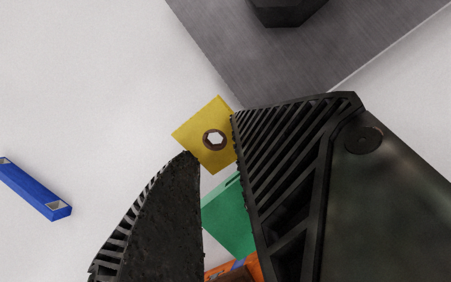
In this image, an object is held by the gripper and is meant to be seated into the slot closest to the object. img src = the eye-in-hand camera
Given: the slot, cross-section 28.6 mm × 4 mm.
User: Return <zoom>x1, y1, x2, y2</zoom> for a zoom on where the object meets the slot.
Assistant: <zoom>160, 70, 300, 210</zoom>
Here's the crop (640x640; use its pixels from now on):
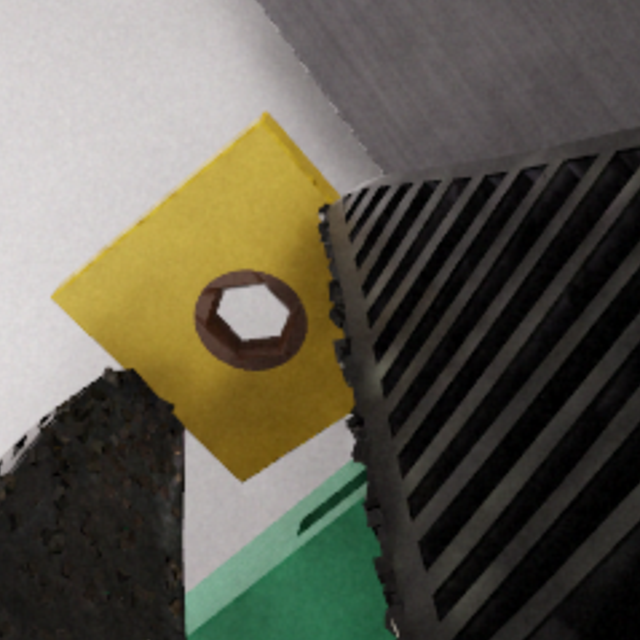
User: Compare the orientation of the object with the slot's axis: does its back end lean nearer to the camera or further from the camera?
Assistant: Nearer
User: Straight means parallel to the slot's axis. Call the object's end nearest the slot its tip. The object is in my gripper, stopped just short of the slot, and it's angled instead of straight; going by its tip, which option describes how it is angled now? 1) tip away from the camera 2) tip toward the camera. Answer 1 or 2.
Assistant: 1
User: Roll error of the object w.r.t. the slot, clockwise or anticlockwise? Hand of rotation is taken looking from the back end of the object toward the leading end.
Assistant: Clockwise
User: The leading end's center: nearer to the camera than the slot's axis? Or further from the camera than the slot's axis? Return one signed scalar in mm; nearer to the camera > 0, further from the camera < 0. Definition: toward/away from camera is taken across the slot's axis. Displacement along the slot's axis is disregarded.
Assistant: 7
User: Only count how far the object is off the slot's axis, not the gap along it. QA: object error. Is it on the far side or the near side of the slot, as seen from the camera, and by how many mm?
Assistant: Near side, 7 mm
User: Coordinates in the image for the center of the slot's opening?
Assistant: [391, 454]
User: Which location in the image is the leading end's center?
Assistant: [344, 409]
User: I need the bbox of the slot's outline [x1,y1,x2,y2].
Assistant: [296, 367, 492, 538]
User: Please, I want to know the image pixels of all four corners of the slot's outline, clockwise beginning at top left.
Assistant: [301, 520], [491, 367], [492, 381], [296, 538]
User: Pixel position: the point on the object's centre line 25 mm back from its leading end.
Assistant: [174, 231]
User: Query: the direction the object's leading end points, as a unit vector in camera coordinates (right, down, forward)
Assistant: [0.65, 0.69, 0.31]
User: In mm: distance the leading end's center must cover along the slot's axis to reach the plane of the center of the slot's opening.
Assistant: 9 mm
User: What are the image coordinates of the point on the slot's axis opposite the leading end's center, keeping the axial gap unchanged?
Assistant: [336, 398]
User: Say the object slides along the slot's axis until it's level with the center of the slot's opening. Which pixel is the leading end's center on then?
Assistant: [403, 470]
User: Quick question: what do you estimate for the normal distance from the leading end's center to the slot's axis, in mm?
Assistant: 7 mm
